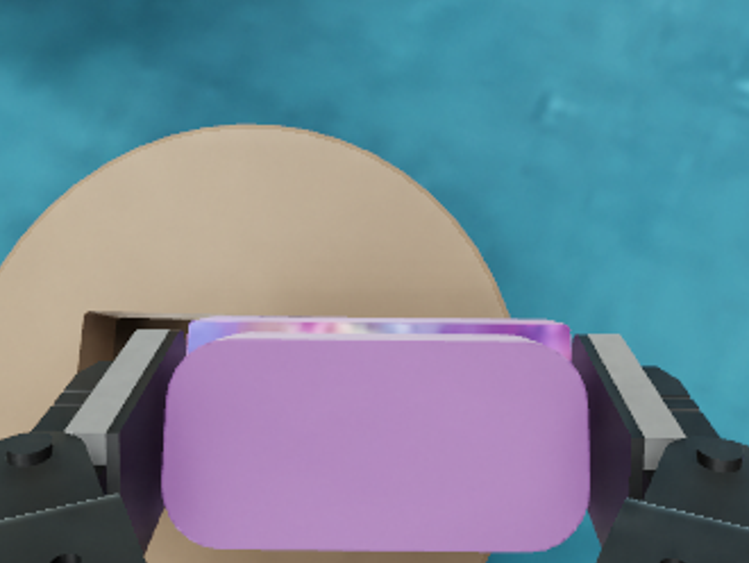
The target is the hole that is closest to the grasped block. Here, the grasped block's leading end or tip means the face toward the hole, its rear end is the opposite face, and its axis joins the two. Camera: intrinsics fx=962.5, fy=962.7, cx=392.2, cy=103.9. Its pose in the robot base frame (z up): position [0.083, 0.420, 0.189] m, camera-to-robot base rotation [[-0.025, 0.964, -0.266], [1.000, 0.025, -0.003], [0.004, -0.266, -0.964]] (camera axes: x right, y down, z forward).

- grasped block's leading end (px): (379, 408)
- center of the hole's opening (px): (238, 401)
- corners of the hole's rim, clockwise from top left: (83, 310), (404, 319), (400, 495), (64, 486)
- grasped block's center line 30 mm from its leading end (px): (376, 433)
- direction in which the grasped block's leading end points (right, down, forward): [0.00, 0.19, 0.98]
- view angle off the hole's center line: 9 deg
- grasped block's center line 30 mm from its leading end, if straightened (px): (377, 415)
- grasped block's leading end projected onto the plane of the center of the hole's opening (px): (380, 405)
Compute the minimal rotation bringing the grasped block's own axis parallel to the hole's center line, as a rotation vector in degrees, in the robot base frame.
[0, -5, 0]
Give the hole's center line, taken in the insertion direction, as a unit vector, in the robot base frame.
[0.00, 0.00, -1.00]
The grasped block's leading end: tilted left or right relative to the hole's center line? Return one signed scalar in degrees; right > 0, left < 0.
0
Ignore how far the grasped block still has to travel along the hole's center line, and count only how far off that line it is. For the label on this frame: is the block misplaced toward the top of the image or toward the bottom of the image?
Bottom
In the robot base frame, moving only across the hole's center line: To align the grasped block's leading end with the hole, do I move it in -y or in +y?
-y
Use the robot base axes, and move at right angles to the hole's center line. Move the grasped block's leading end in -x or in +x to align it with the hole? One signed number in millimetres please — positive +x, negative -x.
0
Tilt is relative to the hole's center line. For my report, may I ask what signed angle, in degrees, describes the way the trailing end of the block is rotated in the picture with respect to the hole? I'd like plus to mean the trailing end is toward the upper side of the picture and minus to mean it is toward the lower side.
-5°
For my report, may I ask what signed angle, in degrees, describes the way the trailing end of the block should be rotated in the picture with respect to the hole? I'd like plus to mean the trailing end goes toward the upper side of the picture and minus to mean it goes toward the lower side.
+5°
